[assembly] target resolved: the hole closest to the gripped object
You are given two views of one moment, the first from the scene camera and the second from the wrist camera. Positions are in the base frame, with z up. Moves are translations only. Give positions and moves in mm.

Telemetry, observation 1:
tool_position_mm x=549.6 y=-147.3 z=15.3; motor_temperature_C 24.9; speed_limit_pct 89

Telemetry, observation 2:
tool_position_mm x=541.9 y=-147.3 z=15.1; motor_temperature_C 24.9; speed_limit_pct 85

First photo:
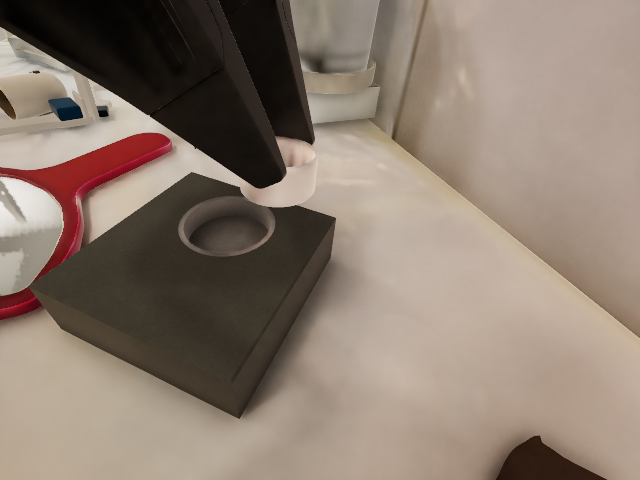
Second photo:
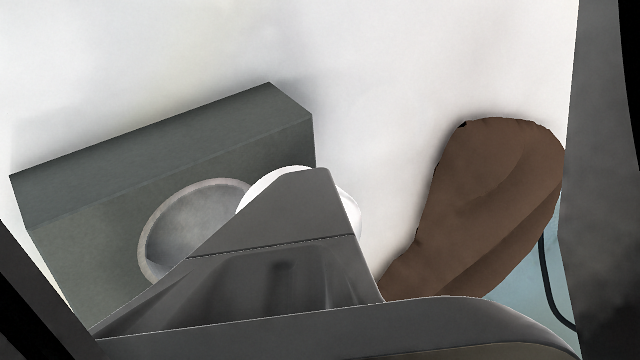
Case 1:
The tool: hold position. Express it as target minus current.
x=0.0 y=0.0 z=0.0
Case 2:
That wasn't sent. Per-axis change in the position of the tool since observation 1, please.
x=-7.7 y=0.0 z=-0.2
